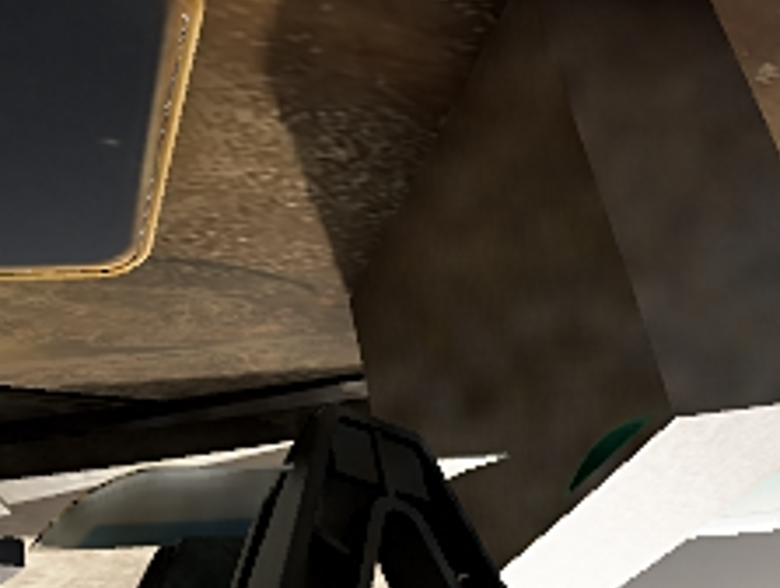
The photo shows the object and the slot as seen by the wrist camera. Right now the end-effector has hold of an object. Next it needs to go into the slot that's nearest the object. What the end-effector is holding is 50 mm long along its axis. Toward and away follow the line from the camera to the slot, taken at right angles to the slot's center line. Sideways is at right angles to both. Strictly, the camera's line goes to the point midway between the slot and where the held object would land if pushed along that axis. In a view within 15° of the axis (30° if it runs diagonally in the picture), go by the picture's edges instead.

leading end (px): (438, 488)
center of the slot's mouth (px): (602, 450)
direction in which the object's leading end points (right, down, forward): [0.71, 0.21, 0.67]
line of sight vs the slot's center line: 60.6°
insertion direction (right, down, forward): [0.95, 0.04, 0.31]
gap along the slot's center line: 28 mm
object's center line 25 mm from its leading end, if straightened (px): (234, 503)
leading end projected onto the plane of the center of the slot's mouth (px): (640, 465)

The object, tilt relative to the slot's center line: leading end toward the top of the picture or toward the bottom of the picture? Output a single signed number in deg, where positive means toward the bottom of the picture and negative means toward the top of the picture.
+0.7

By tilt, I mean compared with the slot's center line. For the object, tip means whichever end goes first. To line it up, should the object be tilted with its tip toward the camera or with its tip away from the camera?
Tilt it 26.5° with its tip toward the camera.

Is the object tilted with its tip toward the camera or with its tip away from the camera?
It's tilted 26.5° with its tip away from the camera.

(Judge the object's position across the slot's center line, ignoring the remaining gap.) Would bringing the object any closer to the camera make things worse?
Yes

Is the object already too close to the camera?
Yes
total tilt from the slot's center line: 26.5°
